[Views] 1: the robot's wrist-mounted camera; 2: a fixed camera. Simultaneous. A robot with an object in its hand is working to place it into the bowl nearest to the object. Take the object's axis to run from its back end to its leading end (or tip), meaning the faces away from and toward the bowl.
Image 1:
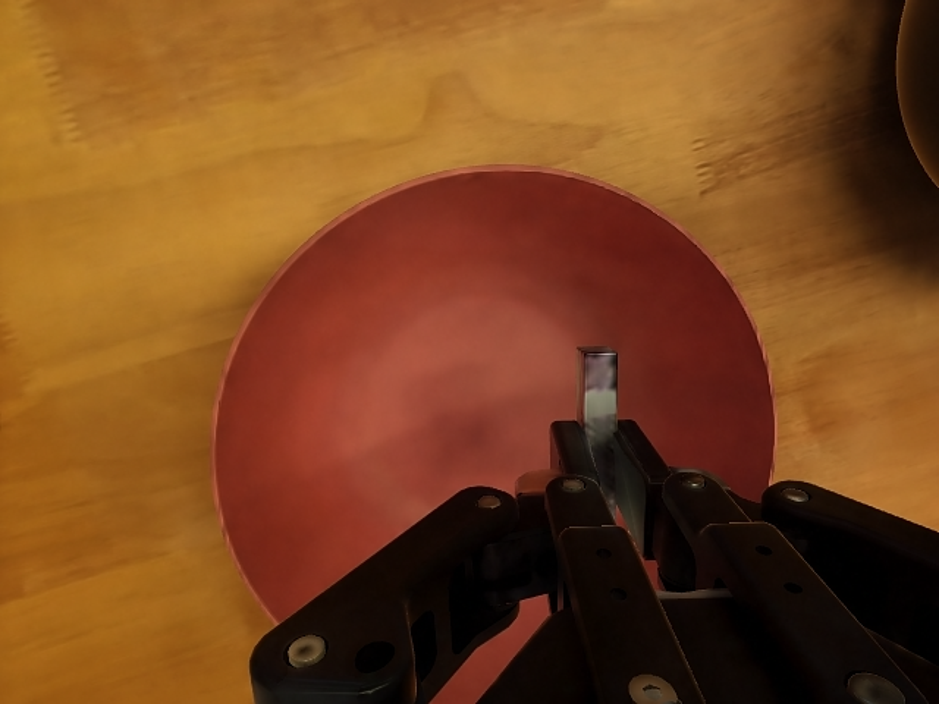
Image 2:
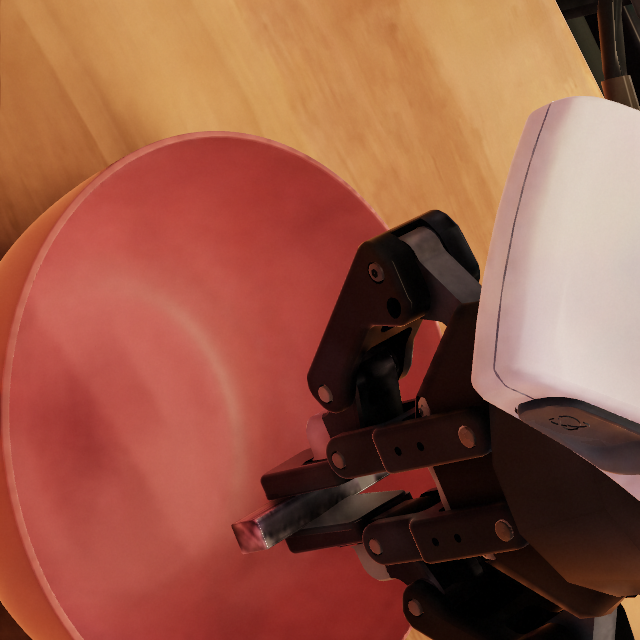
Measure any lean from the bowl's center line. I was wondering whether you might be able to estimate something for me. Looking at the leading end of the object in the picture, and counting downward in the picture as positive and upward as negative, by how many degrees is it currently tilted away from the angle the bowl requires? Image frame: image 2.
+4°

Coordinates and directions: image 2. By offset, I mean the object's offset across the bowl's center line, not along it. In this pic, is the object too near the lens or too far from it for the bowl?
Too far

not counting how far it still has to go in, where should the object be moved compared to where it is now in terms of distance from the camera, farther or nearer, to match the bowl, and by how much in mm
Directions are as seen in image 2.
nearer, 13.6 mm

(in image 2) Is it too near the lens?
No

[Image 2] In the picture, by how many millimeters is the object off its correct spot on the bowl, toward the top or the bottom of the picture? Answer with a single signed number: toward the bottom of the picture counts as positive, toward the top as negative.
+21.4 mm

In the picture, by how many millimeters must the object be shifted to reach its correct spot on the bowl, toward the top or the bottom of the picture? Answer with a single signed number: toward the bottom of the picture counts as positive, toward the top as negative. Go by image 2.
-21.4 mm

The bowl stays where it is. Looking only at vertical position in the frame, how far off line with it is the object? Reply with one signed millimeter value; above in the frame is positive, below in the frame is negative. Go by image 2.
-21.4 mm
